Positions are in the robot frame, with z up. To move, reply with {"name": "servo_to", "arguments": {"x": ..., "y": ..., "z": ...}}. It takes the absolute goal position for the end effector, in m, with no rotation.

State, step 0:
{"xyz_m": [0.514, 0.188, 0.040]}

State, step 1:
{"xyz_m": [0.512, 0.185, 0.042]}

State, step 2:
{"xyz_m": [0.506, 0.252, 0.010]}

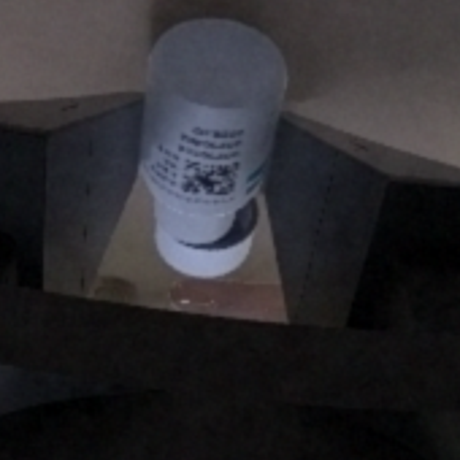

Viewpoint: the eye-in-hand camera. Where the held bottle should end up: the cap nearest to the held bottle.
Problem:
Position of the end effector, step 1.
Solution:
[0.512, 0.185, 0.042]
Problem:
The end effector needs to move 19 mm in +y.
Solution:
{"name": "servo_to", "arguments": {"x": 0.506, "y": 0.271, "z": 0.010}}
